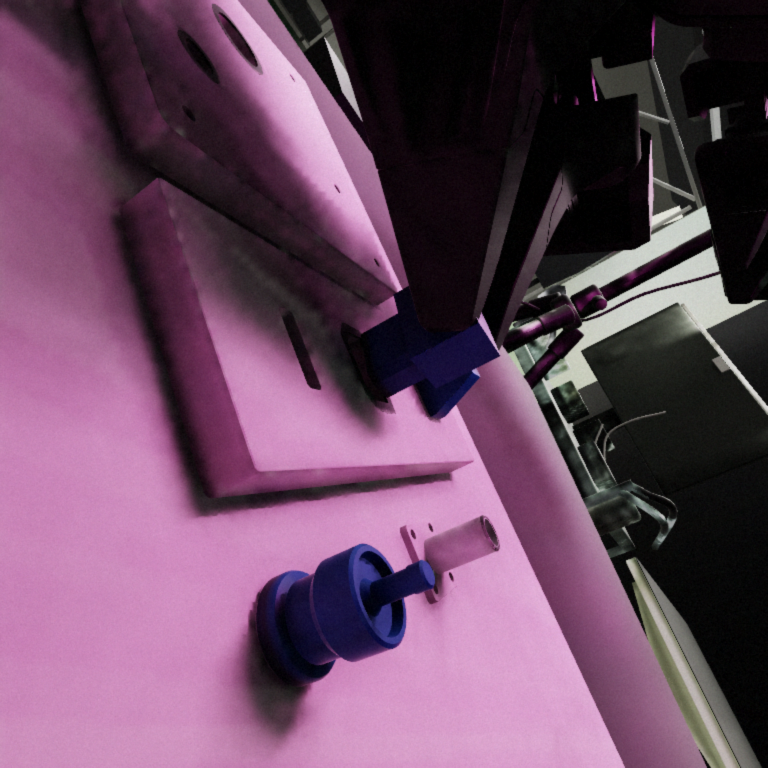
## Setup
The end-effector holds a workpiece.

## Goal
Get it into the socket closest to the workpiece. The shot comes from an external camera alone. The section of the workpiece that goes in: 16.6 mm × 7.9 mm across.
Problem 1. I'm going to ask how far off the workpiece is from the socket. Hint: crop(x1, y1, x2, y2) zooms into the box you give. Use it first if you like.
crop(280, 290, 430, 440)
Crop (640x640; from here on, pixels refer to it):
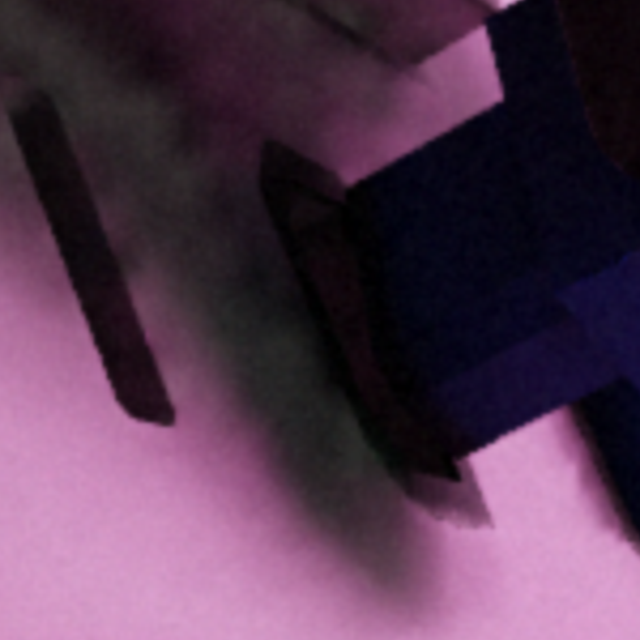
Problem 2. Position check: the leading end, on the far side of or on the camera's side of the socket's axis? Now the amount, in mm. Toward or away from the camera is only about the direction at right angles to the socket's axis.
0.7 mm to the camera's side
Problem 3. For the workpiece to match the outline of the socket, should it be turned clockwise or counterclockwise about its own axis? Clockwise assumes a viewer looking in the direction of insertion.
Counterclockwise
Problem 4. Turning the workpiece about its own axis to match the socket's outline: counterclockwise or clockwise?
Counterclockwise
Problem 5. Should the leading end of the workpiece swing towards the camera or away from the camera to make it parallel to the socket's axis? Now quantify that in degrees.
0°
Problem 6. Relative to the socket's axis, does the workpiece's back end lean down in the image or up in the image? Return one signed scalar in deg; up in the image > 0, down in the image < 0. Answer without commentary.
-1
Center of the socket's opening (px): (366, 327)
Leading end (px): (396, 310)
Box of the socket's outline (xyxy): [288, 180, 457, 481]
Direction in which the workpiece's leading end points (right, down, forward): [-0.85, 0.44, 0.30]
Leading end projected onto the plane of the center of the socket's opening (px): (362, 329)
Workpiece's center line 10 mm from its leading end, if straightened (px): (554, 221)
